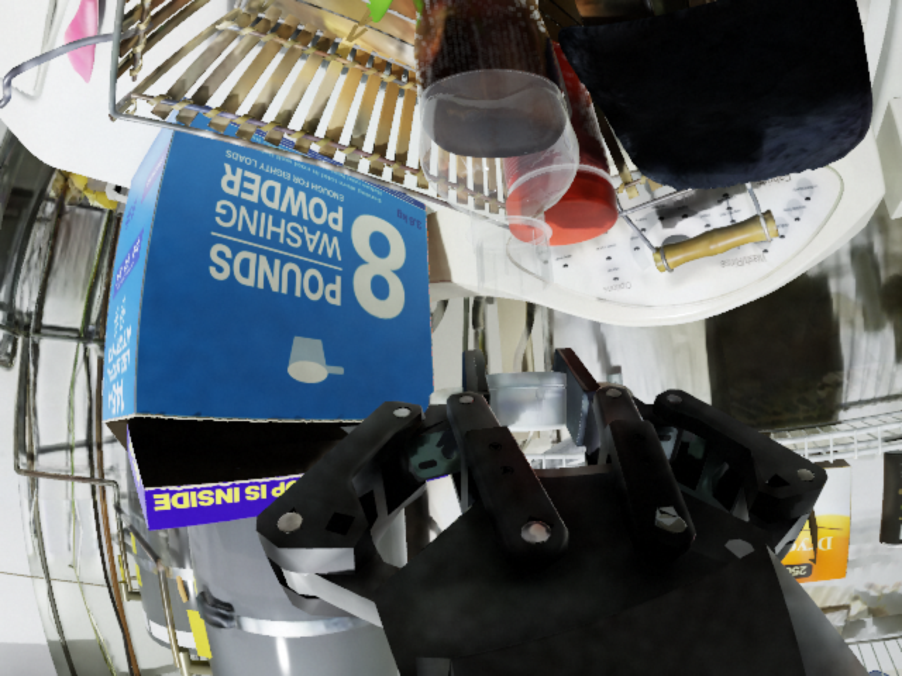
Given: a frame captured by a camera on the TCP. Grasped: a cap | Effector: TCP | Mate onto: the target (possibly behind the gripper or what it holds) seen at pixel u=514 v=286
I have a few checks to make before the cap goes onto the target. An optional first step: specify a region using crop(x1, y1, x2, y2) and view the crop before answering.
crop(400, 220, 640, 460)
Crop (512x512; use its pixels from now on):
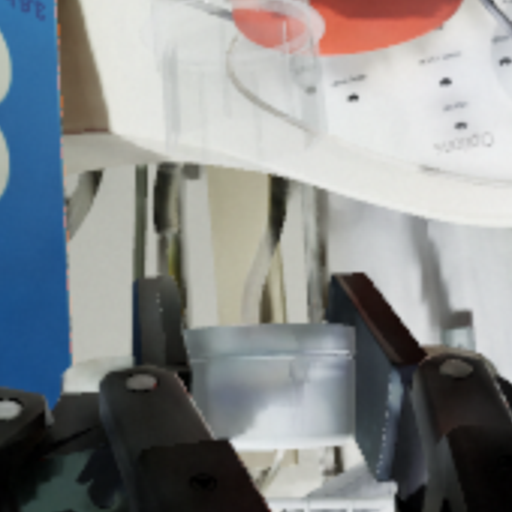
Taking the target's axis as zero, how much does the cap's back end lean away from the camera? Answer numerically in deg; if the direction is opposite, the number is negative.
1
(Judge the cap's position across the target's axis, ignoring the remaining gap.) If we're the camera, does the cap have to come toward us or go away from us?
toward us
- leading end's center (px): (263, 330)
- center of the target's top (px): (245, 142)
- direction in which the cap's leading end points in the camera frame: [-0.01, -0.99, 0.17]
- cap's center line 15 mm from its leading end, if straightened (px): (268, 419)
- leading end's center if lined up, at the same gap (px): (257, 322)
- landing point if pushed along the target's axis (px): (252, 166)
